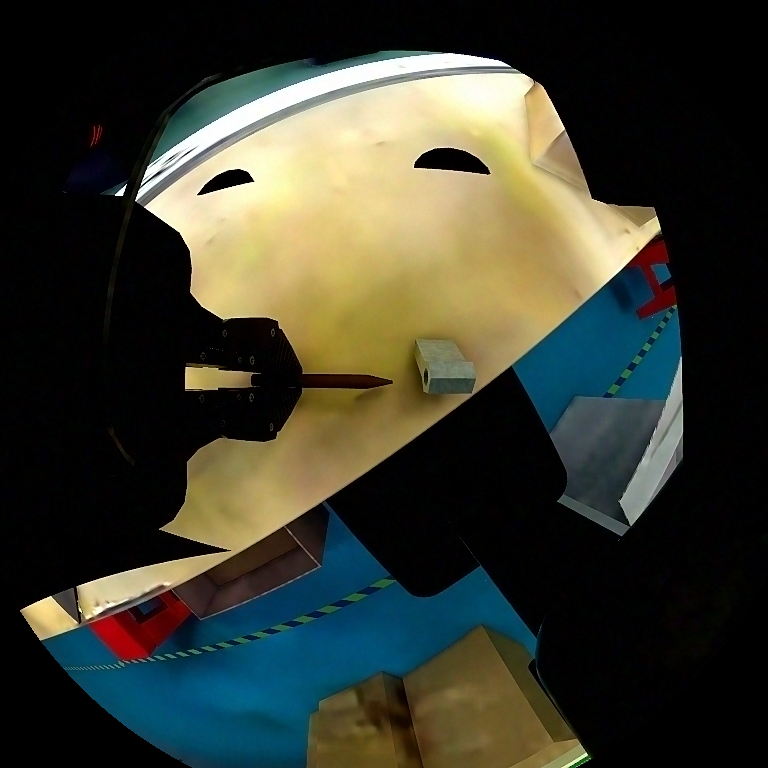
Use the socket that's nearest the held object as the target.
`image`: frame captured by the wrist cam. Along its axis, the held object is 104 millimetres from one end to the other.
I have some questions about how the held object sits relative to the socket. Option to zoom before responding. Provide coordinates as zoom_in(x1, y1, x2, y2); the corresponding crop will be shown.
zoom_in(320, 290, 450, 420)
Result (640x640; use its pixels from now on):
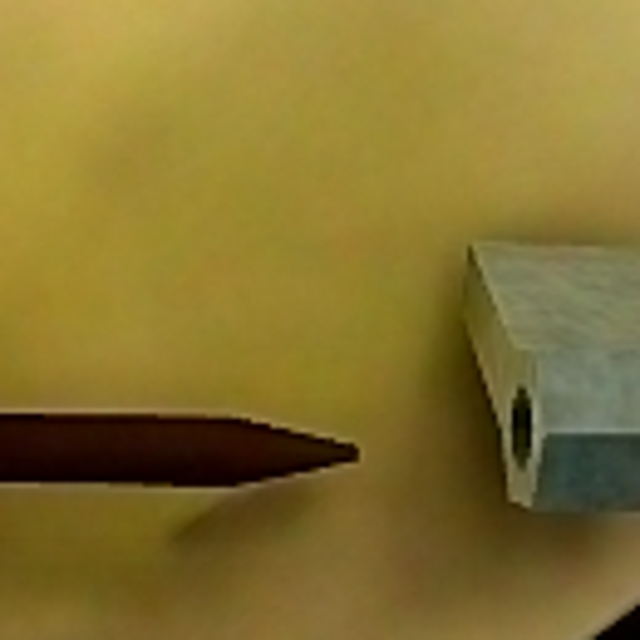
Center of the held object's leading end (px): (357, 453)
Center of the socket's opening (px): (521, 428)
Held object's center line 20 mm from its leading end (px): (211, 451)
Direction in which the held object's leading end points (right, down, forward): [1.00, 0.02, -0.06]
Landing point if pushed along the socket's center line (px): (524, 453)

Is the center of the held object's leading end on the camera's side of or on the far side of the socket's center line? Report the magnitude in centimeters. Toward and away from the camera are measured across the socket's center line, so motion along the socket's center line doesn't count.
Unclear from this view: probably between 1.20 cm to the camera's side and 0.00 cm. A closer look or another angle would help.

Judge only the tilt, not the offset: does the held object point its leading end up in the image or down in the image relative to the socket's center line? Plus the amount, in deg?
1° down

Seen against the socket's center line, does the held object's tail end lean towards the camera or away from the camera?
Away
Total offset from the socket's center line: 0.39 cm
